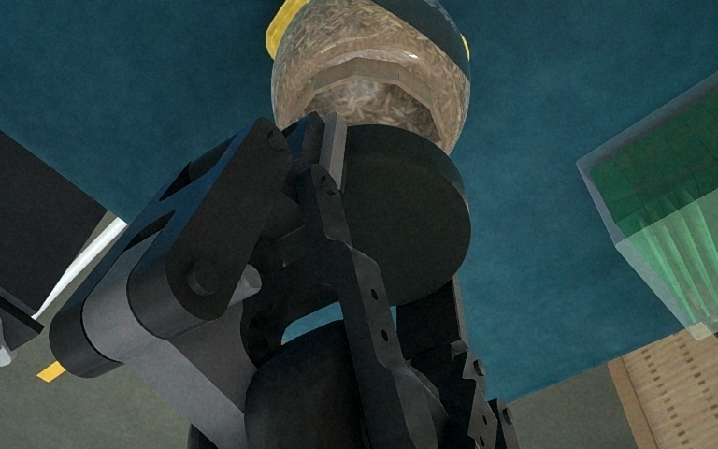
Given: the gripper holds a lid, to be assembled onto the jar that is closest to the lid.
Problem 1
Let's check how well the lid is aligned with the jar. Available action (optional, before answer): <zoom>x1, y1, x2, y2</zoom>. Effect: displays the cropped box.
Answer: <zoom>200, 0, 520, 320</zoom>
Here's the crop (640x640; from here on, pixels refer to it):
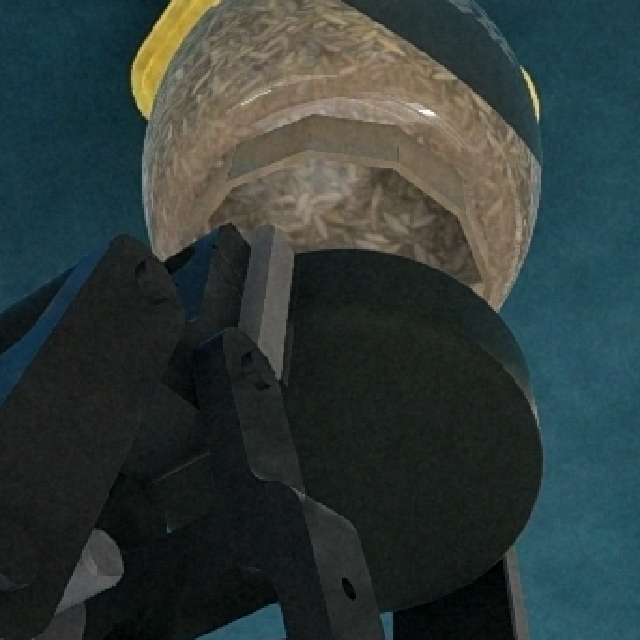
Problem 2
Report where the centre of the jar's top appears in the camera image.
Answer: [332, 301]
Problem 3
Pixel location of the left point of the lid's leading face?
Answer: [163, 396]
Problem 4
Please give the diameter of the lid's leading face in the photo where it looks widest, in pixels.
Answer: 368
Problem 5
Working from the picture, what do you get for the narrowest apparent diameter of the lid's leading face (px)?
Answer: 297
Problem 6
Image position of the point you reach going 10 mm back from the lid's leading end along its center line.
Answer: [344, 444]
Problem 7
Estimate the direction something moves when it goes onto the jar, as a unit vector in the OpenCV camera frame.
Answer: [0.05, -0.60, 0.80]
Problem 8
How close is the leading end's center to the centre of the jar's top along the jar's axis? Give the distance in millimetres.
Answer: 16.9 mm
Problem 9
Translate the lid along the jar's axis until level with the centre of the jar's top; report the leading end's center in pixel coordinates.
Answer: [348, 355]
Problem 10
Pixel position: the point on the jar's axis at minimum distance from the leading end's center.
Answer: [328, 352]
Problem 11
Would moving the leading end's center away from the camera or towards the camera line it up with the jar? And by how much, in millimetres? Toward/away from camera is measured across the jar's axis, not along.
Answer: 11.0 mm towards
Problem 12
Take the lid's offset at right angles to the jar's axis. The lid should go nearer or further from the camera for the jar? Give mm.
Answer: Nearer, 11.0 mm.
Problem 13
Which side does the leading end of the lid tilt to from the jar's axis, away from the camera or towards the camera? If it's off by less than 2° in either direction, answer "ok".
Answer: ok
